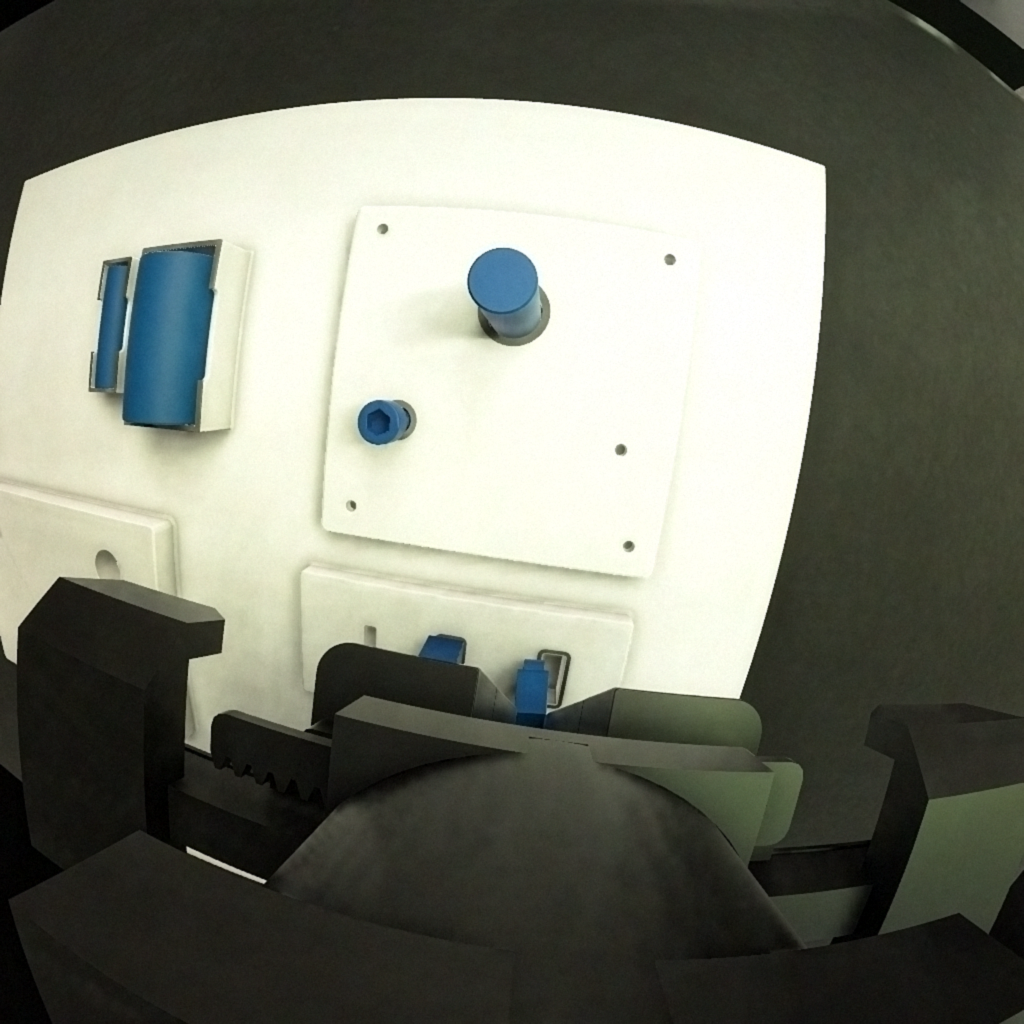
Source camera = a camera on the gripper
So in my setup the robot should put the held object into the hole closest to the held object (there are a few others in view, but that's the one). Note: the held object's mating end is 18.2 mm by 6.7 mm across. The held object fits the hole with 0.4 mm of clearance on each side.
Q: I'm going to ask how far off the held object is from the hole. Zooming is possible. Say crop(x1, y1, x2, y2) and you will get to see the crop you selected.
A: crop(480, 640, 590, 750)
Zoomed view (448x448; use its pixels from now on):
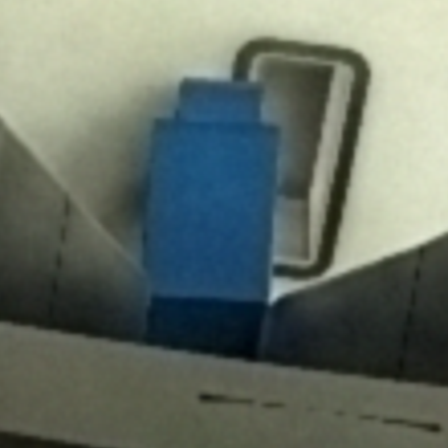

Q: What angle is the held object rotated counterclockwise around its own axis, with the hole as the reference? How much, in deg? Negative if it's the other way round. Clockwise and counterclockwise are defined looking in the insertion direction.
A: 6.4

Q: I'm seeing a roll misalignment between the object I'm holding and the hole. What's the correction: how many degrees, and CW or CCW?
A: 6.4° CW

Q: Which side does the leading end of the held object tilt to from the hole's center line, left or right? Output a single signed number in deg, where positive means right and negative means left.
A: 0.9

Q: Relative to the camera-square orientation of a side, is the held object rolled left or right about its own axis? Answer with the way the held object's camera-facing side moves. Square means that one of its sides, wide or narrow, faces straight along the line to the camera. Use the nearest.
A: left

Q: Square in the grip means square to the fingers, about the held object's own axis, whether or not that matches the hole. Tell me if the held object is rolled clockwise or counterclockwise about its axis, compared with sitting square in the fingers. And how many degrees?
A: counterclockwise, 6.4°

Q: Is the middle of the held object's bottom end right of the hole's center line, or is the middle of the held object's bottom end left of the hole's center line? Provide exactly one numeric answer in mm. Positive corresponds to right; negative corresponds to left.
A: -5.5

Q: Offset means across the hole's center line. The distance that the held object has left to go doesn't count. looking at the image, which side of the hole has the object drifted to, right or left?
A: left

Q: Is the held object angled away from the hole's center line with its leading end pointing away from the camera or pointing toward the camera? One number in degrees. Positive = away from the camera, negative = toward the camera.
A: -0.3
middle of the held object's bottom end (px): [218, 174]
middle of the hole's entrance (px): [285, 163]
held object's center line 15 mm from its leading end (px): [209, 271]
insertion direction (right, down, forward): [0.07, -0.20, 0.98]
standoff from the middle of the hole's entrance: 2.9 mm
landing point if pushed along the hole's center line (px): [219, 157]
